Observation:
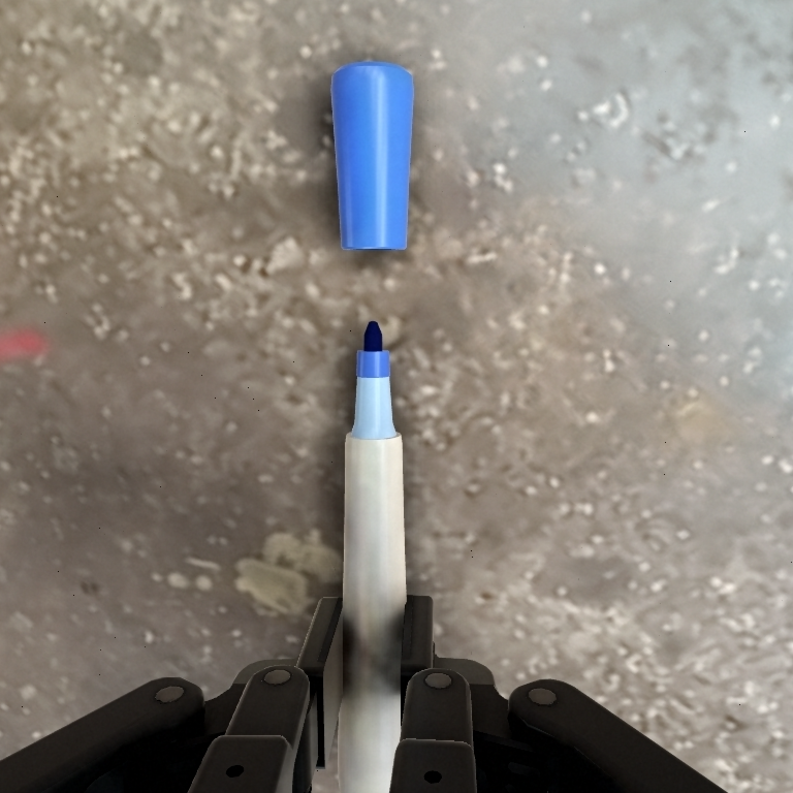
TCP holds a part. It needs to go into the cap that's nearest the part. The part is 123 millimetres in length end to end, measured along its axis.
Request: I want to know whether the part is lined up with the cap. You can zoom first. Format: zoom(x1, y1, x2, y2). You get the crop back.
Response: zoom(260, 160, 530, 430)
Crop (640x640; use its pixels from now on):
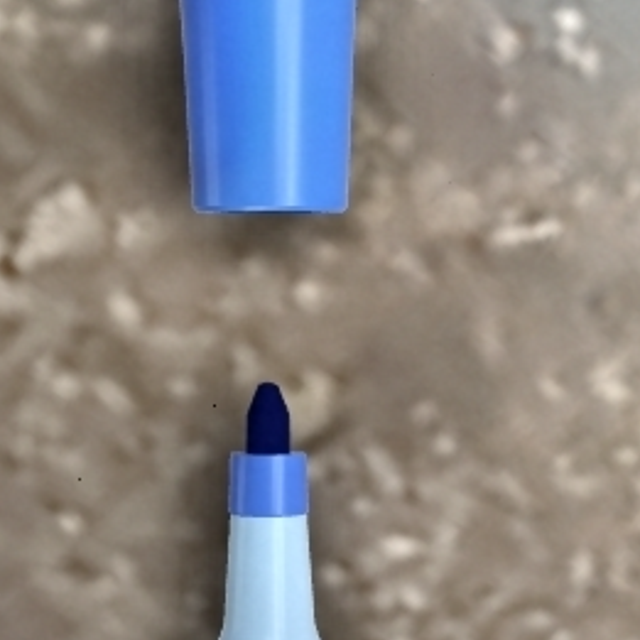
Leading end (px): (267, 381)
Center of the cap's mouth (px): (269, 212)
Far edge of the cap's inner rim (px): (269, 213)
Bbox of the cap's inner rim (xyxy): [211, 211, 328, 213]
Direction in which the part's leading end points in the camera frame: [0.00, -0.99, -0.13]
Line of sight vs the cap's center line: 89°
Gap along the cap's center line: 16 mm
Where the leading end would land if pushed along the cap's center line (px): (266, 212)
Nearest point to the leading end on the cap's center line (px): (271, 383)
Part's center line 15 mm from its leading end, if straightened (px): (269, 529)
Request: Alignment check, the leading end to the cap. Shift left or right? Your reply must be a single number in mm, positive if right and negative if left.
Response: 0
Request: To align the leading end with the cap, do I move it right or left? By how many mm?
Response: 0 mm
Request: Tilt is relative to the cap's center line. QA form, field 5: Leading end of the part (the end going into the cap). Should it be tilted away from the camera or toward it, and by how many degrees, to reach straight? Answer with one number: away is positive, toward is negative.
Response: -5°
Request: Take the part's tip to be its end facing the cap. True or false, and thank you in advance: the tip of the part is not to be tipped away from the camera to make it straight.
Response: True
